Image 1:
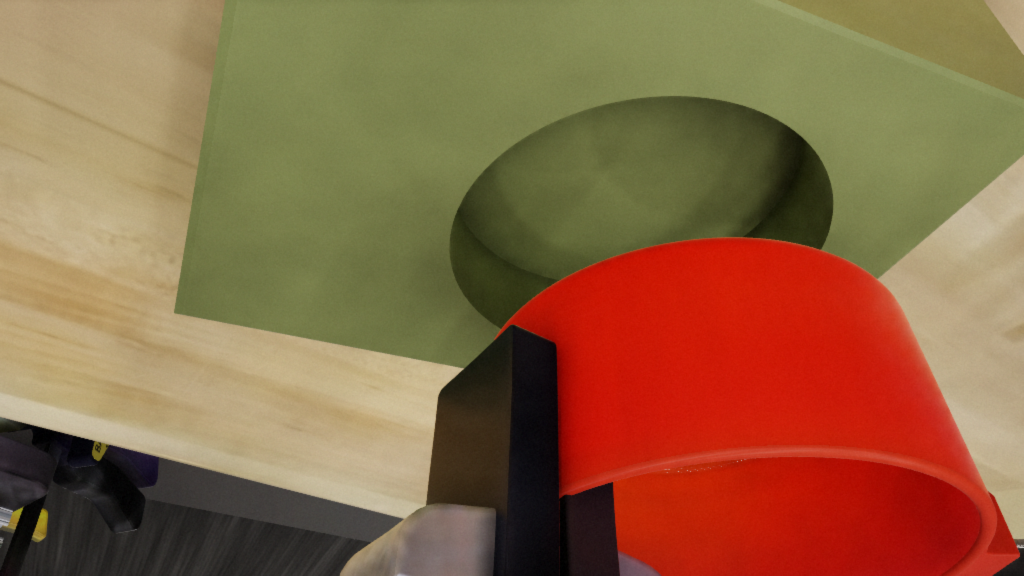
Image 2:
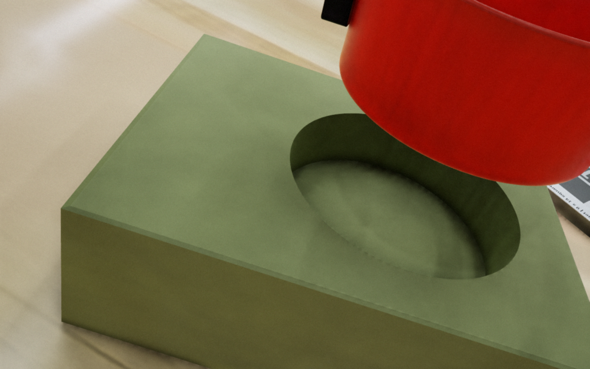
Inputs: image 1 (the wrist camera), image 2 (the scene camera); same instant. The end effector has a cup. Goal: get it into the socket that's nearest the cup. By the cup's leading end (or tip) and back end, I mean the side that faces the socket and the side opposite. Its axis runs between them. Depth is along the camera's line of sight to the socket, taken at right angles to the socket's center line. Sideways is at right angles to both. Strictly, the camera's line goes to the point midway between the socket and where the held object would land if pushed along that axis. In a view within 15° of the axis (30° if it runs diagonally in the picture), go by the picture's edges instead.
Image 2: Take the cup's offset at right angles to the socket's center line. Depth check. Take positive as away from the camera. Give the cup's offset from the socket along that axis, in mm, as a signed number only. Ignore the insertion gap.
+3.1
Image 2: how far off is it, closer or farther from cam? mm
farther, 3.1 mm
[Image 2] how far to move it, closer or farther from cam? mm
closer, 3.1 mm
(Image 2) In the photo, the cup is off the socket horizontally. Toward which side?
The right side
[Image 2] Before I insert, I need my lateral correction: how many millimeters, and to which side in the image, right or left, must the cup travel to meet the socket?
2.7 mm, left
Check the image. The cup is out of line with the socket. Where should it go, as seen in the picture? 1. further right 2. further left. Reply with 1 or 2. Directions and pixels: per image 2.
2
